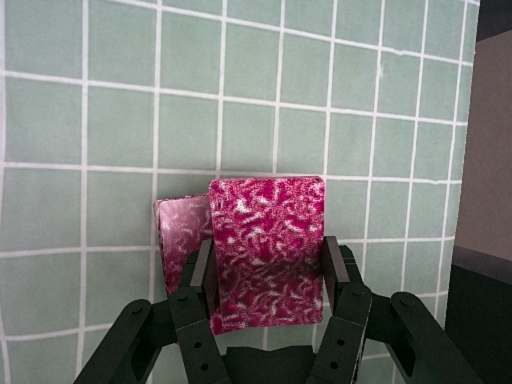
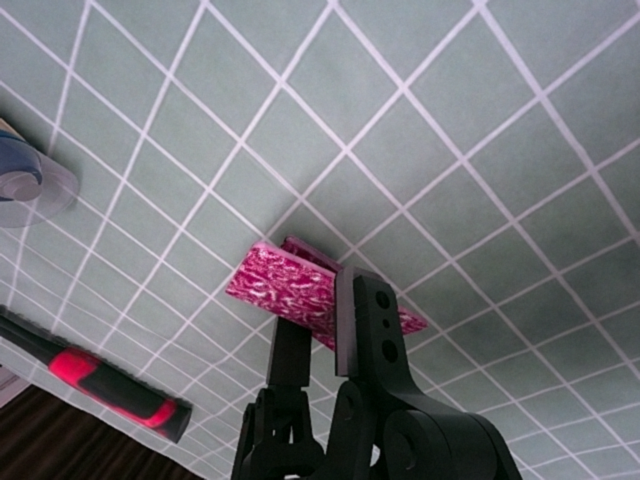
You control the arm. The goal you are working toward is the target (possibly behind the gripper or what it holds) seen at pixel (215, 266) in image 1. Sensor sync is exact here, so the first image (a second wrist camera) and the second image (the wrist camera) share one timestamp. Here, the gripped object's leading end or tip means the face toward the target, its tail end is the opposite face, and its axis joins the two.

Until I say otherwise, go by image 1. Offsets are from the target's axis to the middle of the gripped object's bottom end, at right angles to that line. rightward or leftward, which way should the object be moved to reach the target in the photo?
leftward
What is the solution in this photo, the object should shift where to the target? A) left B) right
A
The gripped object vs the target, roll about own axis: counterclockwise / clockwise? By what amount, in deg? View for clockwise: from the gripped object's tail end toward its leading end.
counterclockwise, 1°
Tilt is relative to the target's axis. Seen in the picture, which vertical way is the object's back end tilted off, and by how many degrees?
Down, 12°
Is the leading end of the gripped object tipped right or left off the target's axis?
right
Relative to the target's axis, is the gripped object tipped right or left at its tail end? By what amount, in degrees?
left, 20°
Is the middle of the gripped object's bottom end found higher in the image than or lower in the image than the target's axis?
higher
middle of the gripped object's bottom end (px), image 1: (268, 254)
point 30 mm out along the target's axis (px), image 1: (226, 284)
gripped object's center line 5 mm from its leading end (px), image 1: (268, 258)
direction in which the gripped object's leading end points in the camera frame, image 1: [0.04, -0.30, 0.95]
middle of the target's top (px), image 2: (320, 304)
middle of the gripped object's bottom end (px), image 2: (321, 303)
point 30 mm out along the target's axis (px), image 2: (313, 340)
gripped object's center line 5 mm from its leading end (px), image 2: (319, 312)
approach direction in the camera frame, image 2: [0.14, -0.41, 0.90]
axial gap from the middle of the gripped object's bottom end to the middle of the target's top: 31 mm
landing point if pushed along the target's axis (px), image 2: (327, 271)
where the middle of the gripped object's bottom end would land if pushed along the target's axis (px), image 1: (252, 241)
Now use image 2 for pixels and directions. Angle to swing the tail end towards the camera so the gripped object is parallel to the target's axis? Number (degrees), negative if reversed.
24
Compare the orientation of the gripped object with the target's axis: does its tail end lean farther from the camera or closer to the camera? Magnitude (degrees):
farther, 24°
